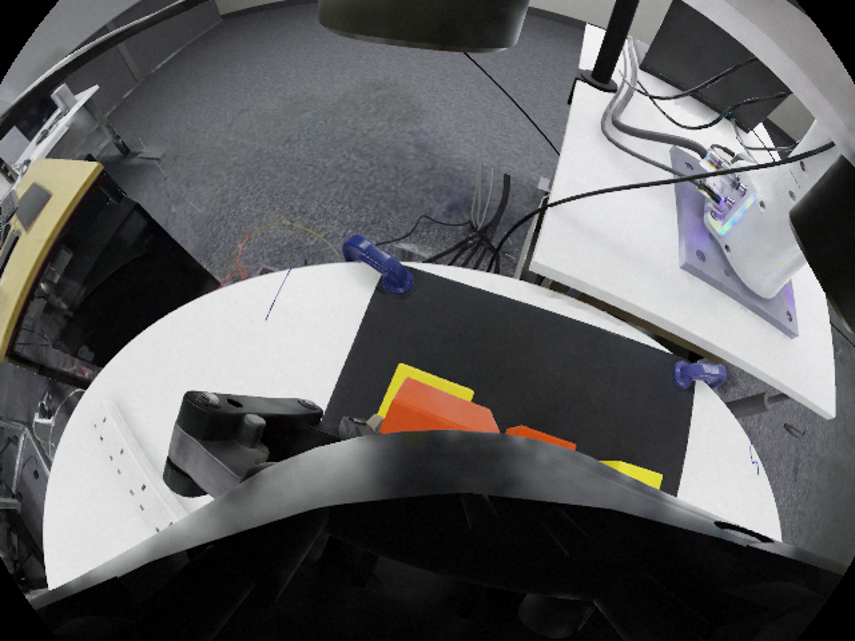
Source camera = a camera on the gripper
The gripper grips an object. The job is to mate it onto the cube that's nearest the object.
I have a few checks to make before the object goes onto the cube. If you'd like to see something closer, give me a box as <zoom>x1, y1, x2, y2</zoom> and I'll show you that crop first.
<zoom>260, 340, 500, 580</zoom>
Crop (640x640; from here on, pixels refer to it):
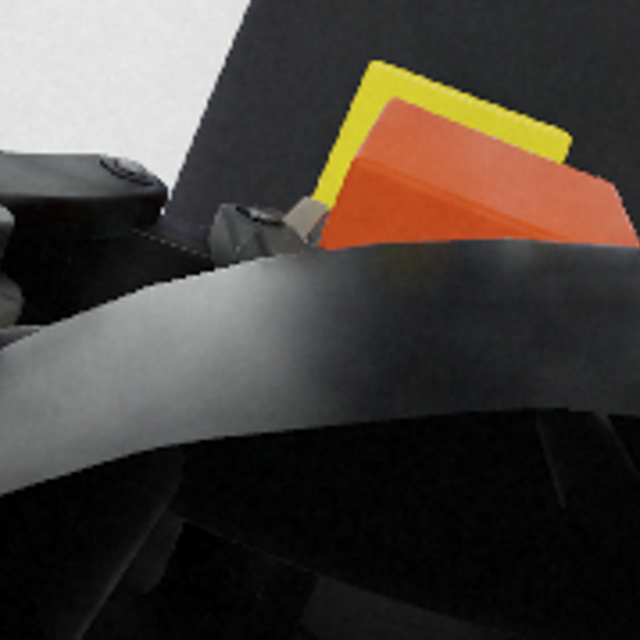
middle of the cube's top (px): (431, 196)
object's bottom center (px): (458, 245)
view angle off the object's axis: 21°
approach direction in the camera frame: [0.02, 0.36, 0.93]
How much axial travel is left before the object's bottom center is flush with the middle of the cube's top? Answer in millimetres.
Can't tell exactly from nearly end-on: roughly 3 to 24 mm. A side view would settle it.
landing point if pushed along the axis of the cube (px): (458, 247)
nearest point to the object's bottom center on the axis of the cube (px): (429, 191)
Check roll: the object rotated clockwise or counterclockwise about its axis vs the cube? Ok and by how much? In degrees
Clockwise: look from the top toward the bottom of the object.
clockwise, 2°
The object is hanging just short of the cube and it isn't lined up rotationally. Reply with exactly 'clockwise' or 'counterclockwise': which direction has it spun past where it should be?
clockwise
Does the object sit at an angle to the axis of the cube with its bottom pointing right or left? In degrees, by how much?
Hard to tell from this view: somewhere between 11° left and 29° right. A closer look or another angle would help.
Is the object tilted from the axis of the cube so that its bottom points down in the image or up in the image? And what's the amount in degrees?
Can't tell exactly from this view: somewhere between 48° up and 8° up. A closer look or another angle would help.
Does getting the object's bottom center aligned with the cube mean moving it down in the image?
no
